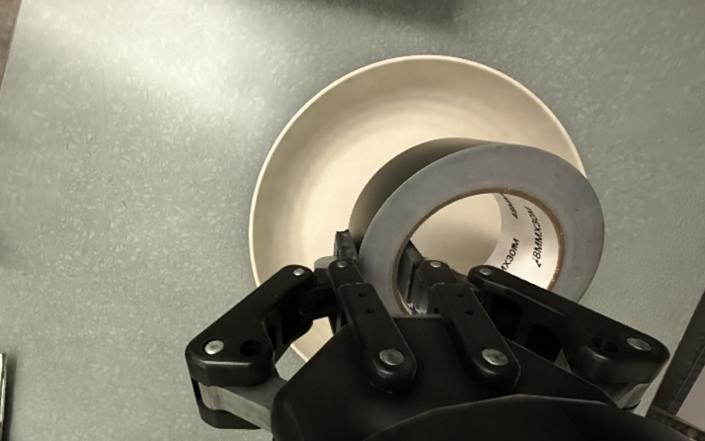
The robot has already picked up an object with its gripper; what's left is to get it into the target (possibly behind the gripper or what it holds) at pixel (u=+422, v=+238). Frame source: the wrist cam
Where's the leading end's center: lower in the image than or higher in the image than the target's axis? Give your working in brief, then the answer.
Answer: Leading end at (439, 235), target at (422, 238)
Gap along the axis ≈ 28.1 mm
Pushed straight in, it lands at (422, 234)
Its miss has a component of 4.0 px up in the image
Scale that way ≈ 1.39 px/mm
Offset = 4.0 / 1.39 = 2.9 mm
Final answer: Higher

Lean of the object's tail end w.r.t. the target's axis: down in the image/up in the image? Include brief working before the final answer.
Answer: Leading end at (439, 235)
30 mm back along its center line: (458, 254)
If it were straight, that would be at (462, 237)
The difference has a component of 17.7 px down in the image
At about 1.86 px/mm, that's 17.7 / 1.86 = 9.5 mm
Its tail end leans asin(9.5 / 30) = 18° that way, so its leading end points up in the image
Final answer: Down

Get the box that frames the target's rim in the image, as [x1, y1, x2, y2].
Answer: [252, 59, 587, 398]

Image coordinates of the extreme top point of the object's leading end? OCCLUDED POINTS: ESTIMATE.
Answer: (465, 137)

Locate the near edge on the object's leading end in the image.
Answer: (347, 227)

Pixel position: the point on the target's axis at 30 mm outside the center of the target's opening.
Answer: (439, 240)

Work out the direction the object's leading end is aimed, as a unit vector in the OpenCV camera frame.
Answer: [0.00, -0.41, 0.91]
